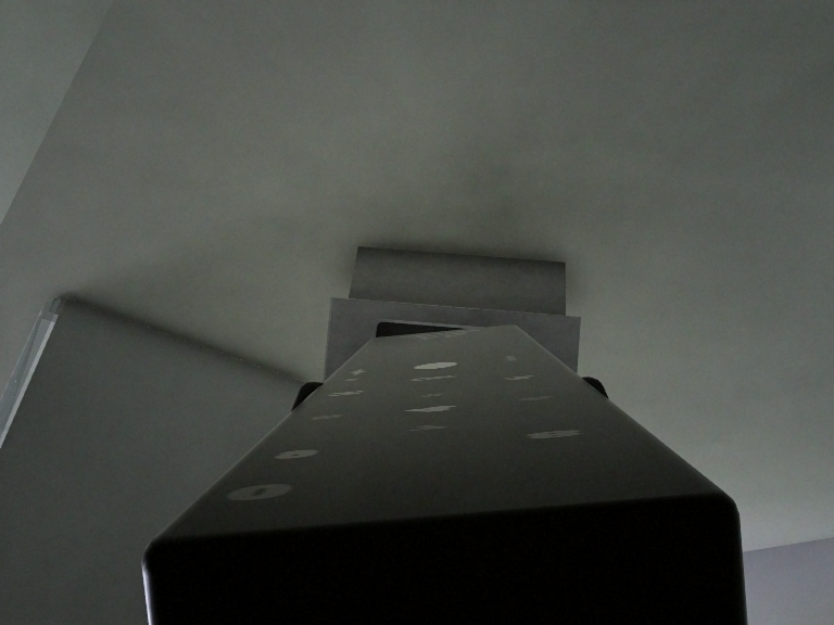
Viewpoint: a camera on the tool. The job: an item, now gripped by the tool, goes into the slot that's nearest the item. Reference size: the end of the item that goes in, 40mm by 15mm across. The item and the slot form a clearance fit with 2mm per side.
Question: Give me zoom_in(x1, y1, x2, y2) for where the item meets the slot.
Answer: zoom_in(230, 180, 630, 580)
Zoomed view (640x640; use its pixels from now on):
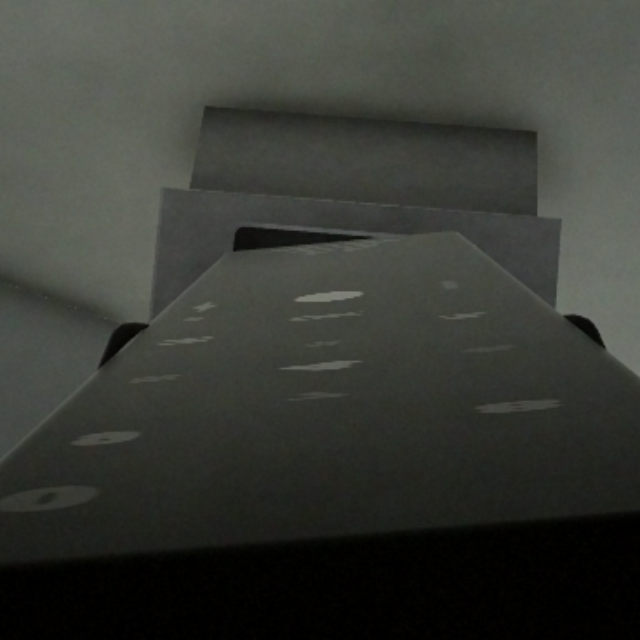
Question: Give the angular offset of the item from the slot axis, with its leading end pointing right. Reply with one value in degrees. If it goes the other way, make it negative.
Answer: -1
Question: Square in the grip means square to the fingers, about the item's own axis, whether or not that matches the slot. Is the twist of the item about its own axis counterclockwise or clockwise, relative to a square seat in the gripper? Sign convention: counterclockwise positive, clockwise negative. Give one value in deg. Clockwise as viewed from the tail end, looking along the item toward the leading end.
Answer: 5
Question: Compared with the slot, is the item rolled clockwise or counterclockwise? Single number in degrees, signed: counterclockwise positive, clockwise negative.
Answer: 10
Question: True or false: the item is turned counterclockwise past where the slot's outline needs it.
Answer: True
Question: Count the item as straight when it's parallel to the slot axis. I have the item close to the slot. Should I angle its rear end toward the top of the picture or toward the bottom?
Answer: Top
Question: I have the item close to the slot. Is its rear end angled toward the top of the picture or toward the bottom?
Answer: Bottom
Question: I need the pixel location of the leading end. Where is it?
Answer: x=345, y=285
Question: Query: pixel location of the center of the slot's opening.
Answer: x=346, y=284
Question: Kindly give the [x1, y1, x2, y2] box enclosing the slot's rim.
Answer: [217, 220, 477, 349]
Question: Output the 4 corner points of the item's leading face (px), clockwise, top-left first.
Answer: x=223, y=251, x=459, y=229, x=467, y=318, x=232, y=340
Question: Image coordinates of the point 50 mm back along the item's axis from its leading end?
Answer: x=345, y=332
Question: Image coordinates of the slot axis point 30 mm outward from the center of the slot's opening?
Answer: x=342, y=280
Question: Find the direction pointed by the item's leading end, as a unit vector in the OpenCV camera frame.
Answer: [0.04, -0.06, 1.00]
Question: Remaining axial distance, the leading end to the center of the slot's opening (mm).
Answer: Can't tell exactly from nearly end-on: about 0 to 13 mm. A side view would help.
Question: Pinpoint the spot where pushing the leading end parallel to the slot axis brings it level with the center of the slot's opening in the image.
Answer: x=346, y=286
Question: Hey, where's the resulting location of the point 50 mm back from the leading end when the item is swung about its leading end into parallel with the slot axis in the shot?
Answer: x=337, y=277
